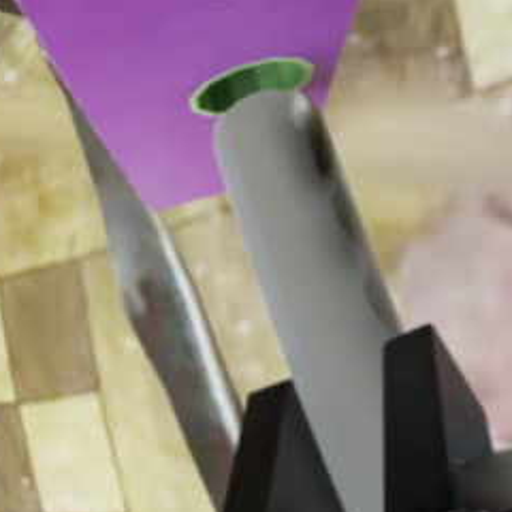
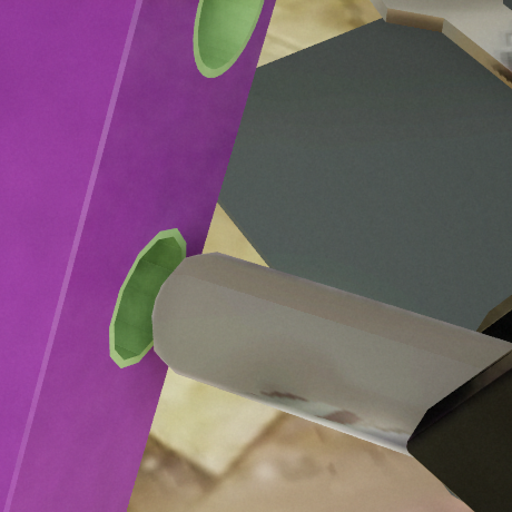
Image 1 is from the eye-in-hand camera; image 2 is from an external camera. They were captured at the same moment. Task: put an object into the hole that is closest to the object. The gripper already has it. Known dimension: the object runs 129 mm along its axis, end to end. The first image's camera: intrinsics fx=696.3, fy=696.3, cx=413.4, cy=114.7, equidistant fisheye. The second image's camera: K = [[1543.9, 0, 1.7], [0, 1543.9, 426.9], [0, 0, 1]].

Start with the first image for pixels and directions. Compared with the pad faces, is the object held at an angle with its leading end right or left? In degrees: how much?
right, 2°
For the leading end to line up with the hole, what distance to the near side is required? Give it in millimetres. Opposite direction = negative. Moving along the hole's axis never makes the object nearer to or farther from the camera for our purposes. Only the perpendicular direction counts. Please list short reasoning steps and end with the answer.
The first image: leading end at (257, 99), hole at (252, 88)
The second image: leading end at (163, 301), hole at (148, 298)
Let g be the gap along the axis, d the offset away from the first image's camera, and s the offset to the right in the first image
s ≈ 0.3 mm
In the first image it looks 2.1 mm out along the axis: 0.94 g + 0.34 d = 2.1
In the second image it looks -0.5 mm across the axis (down is positive): 0.92 d - 0.4 s = -0.5
Solving: g = 2.4 mm, d = -0.4 mm
So: -0.4
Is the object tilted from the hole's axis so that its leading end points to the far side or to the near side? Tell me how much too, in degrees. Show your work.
If it were straight, the object would be seen about 71° from end-on
It's seen about 68° from end-on
Its back end leans 71 - 68 = 3° to the near side, so its leading end points to the far side
So: far side, 3°
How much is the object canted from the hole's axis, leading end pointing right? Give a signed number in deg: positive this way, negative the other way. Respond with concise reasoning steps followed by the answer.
Leading end at (257, 99)
50 mm back along its center line: (354, 376)
If it were straight, that would be at (350, 377)
The difference has a component of 4.0 px right
At about 6.16 px/mm, that's 4.0 / 6.16 = 0.6 mm
Its back end leans asin(0.6 / 50) = 1° that way, so its leading end points left
So: -1
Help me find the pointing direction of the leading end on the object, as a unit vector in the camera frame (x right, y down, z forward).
[-0.36, -0.89, 0.28]
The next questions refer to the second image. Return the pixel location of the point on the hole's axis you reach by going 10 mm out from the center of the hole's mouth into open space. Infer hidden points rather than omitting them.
(203, 321)
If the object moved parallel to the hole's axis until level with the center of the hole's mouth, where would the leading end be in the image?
(150, 295)
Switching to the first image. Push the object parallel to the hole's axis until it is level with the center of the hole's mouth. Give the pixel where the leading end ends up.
(253, 87)
